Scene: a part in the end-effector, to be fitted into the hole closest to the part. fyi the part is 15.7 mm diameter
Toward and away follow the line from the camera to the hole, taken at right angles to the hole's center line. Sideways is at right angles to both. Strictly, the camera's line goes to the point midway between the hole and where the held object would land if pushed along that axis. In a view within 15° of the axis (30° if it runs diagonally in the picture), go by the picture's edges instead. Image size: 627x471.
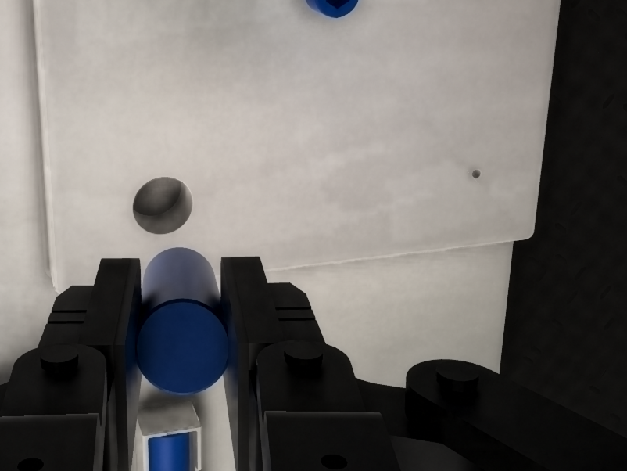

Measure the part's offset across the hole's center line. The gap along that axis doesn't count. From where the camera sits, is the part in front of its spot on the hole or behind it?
in front
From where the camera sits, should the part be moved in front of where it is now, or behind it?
behind
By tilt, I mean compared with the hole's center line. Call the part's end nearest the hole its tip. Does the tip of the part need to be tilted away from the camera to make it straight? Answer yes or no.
no
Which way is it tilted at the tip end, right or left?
right
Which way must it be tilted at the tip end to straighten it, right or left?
left
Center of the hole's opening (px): (163, 205)
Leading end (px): (179, 283)
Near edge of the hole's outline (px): (149, 181)
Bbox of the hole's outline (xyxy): [133, 177, 192, 233]
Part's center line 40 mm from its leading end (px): (181, 332)
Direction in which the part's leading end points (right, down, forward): [0.00, -0.04, 1.00]
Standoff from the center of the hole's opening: 54.5 mm
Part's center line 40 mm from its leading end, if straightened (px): (233, 385)
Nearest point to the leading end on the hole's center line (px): (216, 295)
